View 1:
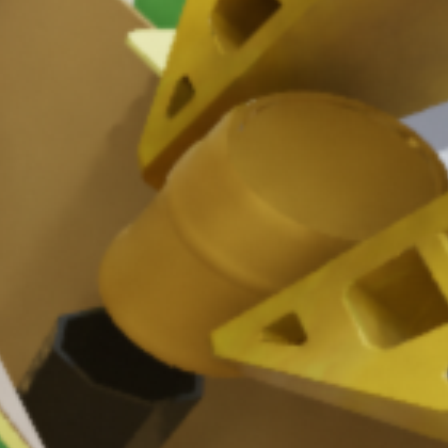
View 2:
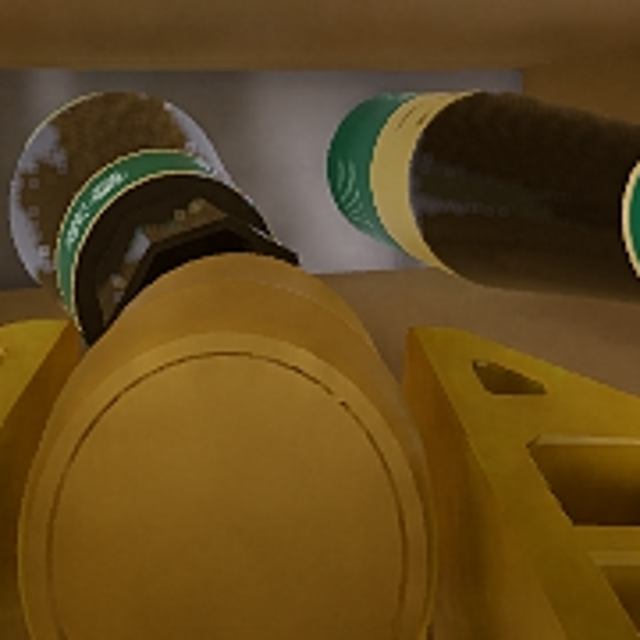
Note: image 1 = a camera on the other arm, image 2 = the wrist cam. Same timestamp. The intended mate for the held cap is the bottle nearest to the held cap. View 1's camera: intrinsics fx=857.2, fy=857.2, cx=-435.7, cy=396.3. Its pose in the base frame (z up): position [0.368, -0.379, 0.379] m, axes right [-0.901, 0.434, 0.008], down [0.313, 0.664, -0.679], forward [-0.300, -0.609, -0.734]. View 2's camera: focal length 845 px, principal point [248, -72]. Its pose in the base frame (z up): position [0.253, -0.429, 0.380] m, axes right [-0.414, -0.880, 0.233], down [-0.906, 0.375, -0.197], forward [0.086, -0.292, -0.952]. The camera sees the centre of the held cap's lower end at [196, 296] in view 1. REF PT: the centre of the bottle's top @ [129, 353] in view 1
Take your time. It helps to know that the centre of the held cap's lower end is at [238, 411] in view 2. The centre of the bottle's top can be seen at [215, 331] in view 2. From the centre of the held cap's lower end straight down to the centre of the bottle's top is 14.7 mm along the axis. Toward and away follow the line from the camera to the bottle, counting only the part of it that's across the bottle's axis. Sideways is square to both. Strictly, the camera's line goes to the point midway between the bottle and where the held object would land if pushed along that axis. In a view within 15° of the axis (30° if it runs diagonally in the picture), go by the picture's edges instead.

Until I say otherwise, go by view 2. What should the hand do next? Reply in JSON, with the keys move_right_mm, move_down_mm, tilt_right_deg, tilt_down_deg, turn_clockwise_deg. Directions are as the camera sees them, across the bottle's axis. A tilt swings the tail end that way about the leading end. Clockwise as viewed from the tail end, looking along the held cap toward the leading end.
{"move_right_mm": 0.3, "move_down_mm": -4.9, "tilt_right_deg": 14, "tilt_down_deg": 3, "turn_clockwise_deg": 0}
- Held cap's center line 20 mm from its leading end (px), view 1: [272, 224]
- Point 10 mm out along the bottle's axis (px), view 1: [155, 315]
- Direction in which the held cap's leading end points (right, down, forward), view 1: [0.04, 0.48, 0.88]
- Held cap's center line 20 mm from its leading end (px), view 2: [232, 479]
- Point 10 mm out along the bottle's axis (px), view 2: [231, 353]
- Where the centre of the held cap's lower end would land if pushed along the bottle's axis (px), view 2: [213, 372]
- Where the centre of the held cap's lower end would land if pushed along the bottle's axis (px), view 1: [154, 355]
